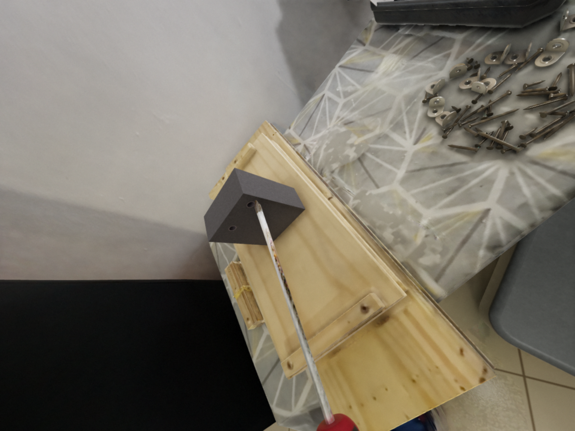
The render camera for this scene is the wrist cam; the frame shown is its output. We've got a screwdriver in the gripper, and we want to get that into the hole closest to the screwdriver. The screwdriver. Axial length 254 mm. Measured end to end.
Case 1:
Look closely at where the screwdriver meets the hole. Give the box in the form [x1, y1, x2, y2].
[190, 150, 290, 250]
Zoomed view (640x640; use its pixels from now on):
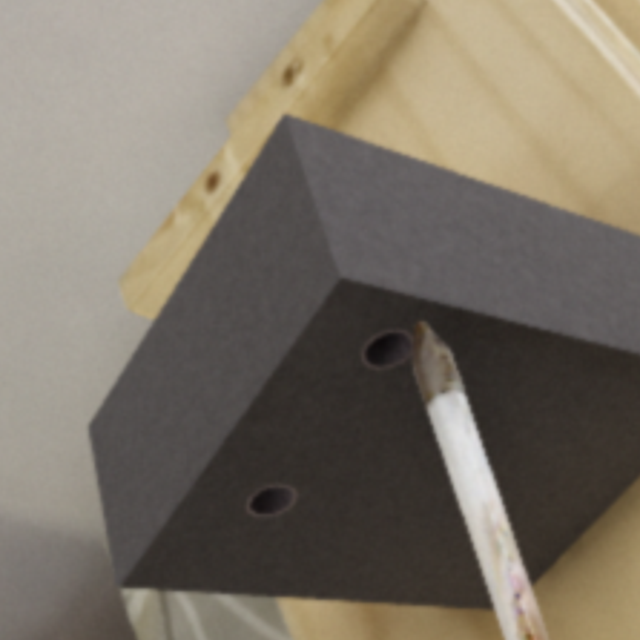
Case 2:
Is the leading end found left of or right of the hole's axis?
right
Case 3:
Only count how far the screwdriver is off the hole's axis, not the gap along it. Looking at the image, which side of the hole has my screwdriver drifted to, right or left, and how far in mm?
Right, 5 mm
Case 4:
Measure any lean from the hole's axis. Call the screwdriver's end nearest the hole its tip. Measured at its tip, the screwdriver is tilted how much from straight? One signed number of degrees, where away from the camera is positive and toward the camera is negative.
-5°
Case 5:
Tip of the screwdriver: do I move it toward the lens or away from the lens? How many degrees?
Away from the lens, 5°
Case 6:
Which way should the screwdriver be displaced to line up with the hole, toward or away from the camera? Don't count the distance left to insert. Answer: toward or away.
away
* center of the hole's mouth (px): [388, 349]
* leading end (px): [419, 324]
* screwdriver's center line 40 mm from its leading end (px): [515, 587]
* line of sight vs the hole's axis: 50°
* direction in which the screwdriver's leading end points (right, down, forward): [-0.36, -0.80, 0.47]
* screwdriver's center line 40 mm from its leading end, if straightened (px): [514, 574]
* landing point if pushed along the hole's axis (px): [410, 299]
